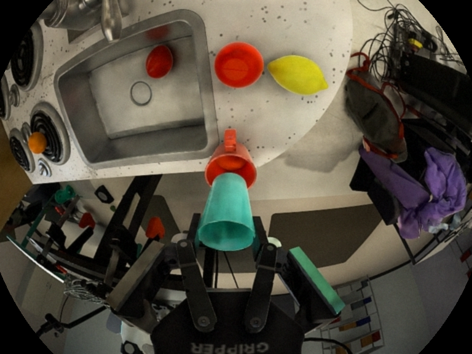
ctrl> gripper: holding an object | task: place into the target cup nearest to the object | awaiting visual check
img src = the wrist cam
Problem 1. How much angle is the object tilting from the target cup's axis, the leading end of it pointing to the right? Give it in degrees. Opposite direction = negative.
0
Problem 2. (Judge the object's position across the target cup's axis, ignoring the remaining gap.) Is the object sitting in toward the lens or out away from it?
out
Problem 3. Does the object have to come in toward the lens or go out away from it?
in
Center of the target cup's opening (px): [230, 176]
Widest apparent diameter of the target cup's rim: 48 px
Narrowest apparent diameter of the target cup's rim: 38 px
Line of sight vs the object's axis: 42°
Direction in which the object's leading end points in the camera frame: [0.01, -0.63, 0.78]
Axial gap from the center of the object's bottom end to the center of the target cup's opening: 10 mm
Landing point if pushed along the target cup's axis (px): [229, 179]
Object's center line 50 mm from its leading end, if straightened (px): [227, 223]
